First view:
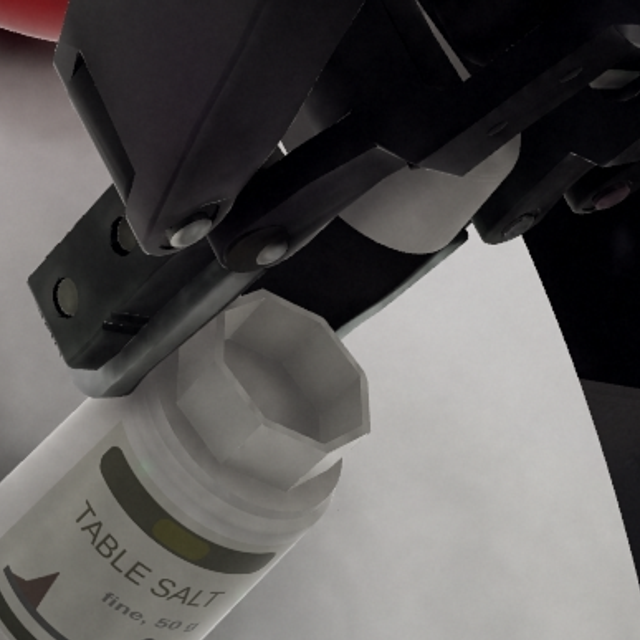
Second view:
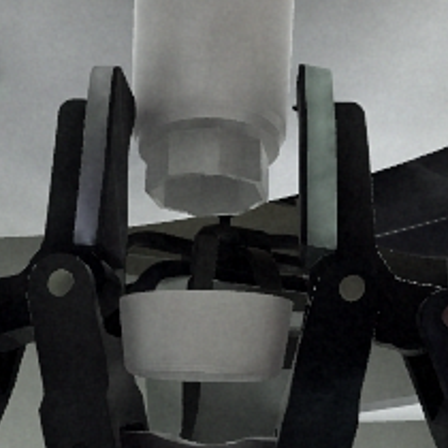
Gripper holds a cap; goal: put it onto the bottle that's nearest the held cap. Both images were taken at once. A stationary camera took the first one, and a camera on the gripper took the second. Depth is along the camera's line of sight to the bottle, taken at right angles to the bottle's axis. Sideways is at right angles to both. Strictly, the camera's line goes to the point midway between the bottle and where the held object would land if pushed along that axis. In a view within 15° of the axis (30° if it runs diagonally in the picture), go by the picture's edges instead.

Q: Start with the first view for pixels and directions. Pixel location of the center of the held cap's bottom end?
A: (367, 144)

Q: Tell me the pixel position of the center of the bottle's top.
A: (294, 368)

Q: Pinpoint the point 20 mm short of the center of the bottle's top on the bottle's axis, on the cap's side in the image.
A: (381, 280)

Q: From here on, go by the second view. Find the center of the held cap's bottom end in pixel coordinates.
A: (205, 304)

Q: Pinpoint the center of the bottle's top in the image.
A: (207, 195)

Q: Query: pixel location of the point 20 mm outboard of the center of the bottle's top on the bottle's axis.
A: (204, 282)

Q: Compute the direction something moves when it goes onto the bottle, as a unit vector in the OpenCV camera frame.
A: [0.03, -0.90, 0.44]

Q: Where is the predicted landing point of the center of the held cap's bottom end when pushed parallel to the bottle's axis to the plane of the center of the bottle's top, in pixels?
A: (209, 167)

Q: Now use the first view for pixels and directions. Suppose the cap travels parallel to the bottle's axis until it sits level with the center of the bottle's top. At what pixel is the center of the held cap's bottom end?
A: (248, 278)

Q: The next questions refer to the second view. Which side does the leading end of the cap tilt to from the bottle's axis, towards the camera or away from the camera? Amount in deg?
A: 5° towards

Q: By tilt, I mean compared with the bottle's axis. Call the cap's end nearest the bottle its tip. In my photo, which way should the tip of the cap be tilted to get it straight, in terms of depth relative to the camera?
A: Away from the camera

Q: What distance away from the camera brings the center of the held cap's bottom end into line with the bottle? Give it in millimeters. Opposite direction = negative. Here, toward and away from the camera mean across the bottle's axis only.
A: +16

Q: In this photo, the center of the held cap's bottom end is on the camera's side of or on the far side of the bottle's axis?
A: camera's side

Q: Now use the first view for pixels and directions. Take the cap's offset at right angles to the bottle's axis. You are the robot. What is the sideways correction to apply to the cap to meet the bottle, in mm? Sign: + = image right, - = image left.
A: +14 mm

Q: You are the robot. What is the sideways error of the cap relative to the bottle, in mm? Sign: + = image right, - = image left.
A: -14 mm
